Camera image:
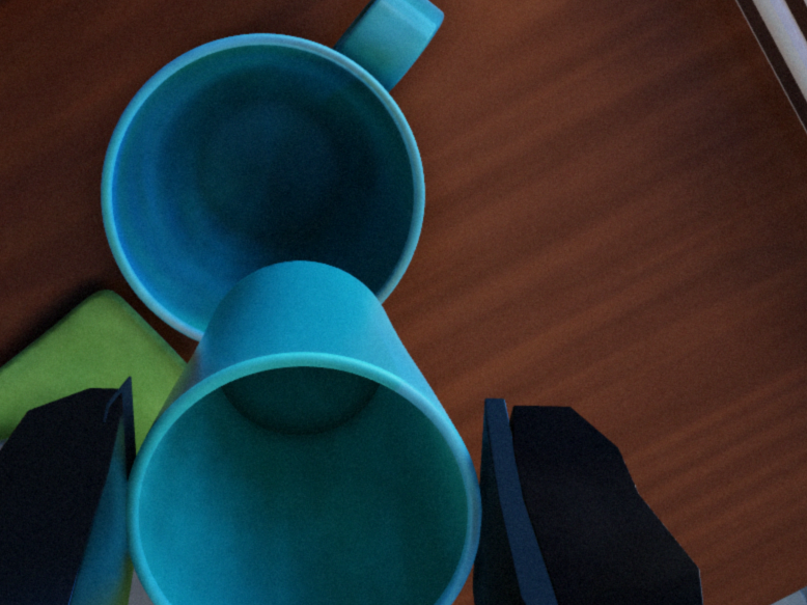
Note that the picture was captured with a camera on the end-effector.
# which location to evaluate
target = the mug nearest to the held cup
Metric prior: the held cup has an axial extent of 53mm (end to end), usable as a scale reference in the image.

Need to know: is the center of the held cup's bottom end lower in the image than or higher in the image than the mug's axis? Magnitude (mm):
lower, 20.7 mm
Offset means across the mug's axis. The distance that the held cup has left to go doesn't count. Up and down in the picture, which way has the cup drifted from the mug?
Down
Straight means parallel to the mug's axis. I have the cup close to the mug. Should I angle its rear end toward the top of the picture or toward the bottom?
Top
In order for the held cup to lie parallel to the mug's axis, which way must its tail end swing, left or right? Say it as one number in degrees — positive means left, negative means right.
0
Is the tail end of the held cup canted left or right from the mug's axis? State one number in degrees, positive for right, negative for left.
0
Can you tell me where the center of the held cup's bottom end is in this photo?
x=299, y=348
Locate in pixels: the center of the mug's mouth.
x=262, y=197
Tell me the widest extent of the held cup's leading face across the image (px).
188 px
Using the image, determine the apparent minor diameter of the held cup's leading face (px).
175 px
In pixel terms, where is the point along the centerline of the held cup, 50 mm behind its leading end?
x=302, y=508
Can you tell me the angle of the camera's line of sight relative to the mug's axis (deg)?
8°
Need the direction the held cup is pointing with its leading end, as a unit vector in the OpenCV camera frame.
[0.00, -0.23, 0.97]
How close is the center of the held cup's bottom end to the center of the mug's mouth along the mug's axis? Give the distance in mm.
Hard to tell when looking along the axis: probably 18 to 40 mm. A side view would settle it.
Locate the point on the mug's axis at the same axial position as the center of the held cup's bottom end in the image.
x=257, y=220
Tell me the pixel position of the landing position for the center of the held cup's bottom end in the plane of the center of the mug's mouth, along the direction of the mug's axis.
x=299, y=310
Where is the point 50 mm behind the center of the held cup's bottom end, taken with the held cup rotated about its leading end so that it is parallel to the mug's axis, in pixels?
x=300, y=460
